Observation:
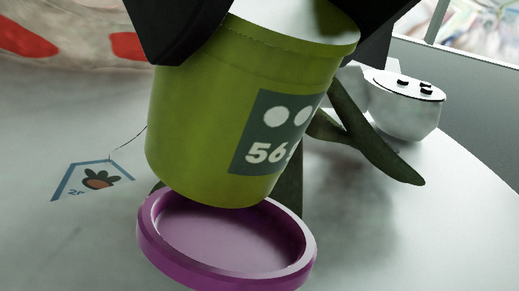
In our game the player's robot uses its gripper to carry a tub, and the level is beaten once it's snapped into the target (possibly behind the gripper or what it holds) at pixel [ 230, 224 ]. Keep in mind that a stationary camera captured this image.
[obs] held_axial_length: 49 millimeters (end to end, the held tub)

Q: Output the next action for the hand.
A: Tilt the tub's tail end 6 degrees left and 7 degrees away from the camera, pivoting on its bottom. Shift the tub 9.5 mm right and 8.8 mm towards the camera. Then slide it straight in.
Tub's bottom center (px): [209, 166]
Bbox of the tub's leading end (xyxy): [143, 129, 271, 210]
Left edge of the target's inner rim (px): [154, 206]
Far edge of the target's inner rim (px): [236, 190]
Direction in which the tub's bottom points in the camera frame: [-0.34, 0.76, 0.56]
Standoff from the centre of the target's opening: 11.3 mm
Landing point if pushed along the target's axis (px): [201, 201]
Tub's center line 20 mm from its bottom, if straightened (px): [224, 99]
